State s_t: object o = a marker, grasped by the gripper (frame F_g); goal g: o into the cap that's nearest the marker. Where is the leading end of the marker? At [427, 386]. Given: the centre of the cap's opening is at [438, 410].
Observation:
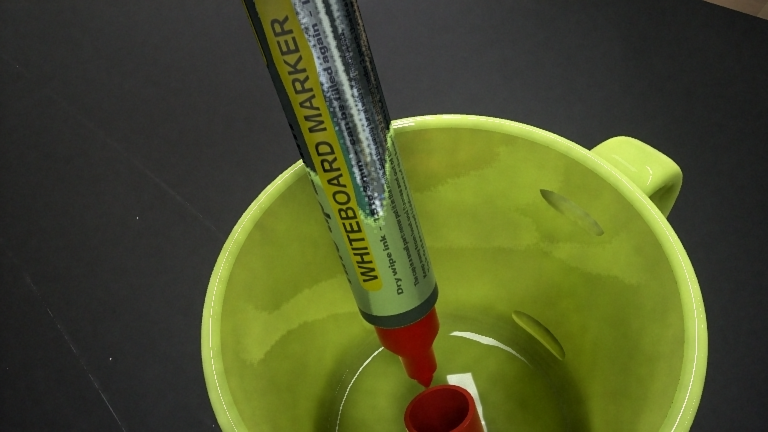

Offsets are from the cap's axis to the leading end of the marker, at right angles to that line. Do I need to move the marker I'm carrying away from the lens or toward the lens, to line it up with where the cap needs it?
I need to move it toward the lens.
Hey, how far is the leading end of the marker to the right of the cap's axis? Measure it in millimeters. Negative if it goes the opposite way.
-0.5
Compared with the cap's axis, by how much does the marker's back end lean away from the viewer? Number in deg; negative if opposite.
-6.1
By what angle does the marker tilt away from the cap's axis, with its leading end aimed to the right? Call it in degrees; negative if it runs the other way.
-1.8
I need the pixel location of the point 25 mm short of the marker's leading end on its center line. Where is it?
[401, 307]
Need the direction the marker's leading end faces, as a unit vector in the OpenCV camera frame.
[0.27, 0.84, 0.48]
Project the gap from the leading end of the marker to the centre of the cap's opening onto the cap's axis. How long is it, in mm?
6.8 mm
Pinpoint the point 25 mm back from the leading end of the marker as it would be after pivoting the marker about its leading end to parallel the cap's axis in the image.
[395, 302]
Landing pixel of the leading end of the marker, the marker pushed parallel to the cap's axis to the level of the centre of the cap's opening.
[435, 407]
